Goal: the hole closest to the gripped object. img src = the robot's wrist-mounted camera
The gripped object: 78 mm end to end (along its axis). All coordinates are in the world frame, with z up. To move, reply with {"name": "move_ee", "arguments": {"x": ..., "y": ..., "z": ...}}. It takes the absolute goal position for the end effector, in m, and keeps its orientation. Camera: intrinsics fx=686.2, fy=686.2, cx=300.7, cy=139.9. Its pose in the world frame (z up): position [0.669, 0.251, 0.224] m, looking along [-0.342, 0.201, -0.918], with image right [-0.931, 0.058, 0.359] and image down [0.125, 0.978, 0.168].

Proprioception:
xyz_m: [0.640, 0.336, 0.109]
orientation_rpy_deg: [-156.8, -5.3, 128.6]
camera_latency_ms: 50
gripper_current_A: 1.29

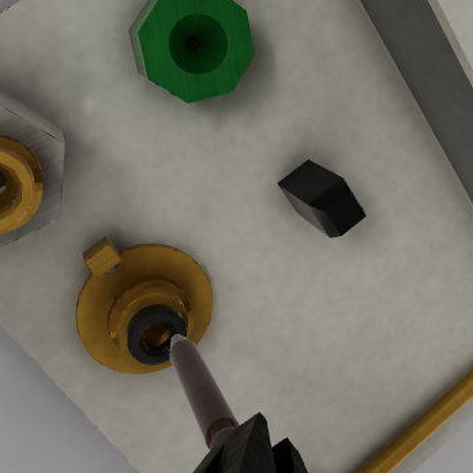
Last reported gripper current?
1.29 A
